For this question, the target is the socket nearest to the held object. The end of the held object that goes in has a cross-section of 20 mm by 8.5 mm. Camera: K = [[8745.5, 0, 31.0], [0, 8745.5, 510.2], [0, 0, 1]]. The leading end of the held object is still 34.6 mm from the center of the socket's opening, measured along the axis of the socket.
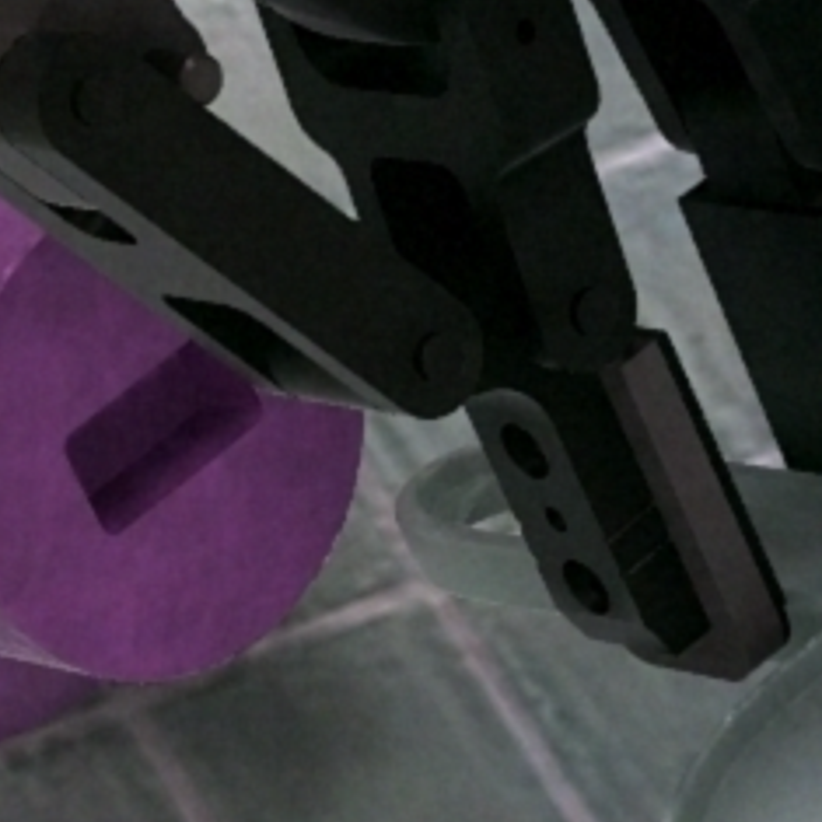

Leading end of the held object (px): [430, 499]
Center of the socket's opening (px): [164, 429]
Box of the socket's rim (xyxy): [59, 316, 267, 542]
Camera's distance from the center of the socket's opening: 94.3 cm
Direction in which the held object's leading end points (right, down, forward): [-0.58, -0.12, 0.81]
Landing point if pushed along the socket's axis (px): [235, 464]

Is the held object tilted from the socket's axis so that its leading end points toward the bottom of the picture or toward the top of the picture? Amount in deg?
0 degrees

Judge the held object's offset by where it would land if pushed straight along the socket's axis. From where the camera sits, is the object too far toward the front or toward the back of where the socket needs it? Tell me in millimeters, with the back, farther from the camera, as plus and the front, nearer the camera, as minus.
+10.2 mm

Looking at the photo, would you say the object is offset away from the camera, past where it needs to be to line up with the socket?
Yes

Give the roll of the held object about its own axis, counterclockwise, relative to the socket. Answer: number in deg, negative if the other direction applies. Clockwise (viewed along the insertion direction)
-1
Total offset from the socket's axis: 10.5 mm
